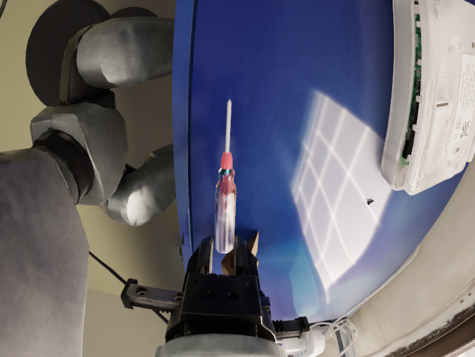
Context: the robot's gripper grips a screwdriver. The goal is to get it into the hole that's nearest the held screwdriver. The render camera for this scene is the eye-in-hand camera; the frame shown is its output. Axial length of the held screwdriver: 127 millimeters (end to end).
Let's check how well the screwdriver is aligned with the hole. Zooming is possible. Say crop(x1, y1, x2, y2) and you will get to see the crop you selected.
crop(150, 170, 270, 290)
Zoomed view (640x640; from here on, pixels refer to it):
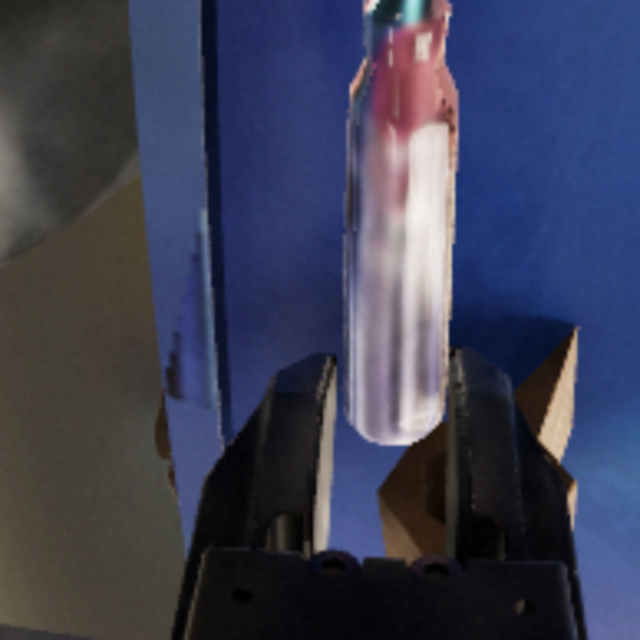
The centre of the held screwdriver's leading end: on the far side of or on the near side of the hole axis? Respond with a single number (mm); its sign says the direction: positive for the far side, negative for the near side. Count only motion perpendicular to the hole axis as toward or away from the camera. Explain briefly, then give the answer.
Leading end at x=393, y=424, hole at x=476, y=486
Gap along the axis ≈ 25.7 mm
Pushed straight in, it lands at x=402, y=506
Its miss has a component of 15.6 px to the near side
Scale that way ≈ 4.41 px/mm
Offset = 15.6 / 4.41 = 3.5 mm
=> -3.5
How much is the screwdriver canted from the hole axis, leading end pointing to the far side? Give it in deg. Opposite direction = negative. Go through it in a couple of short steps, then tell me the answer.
Leading end at x=393, y=424
50 mm back along its center line: x=401, y=165
If it were straight, that would be at x=369, y=206
The difference has a component of 46.1 px to the far side
At about 4.63 px/mm, that's 46.1 / 4.63 = 10.0 mm
Its rear end leans asin(10.0 / 50) = 12° that way, so its leading end points to the near side
=> -12
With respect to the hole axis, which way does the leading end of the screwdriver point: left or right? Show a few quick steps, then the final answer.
Leading end at x=393, y=424
50 mm back along its center line: x=401, y=165
If it were straight, that would be at x=369, y=206
The difference has a component of 33.0 px right
At about 7.02 px/mm, that's 33.0 / 7.02 = 4.7 mm
Its rear end leans asin(4.7 / 50) = 5° that way, so its leading end points left
=> Left
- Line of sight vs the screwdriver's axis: 49°
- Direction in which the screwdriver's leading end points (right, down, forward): [-0.05, 0.92, 0.39]
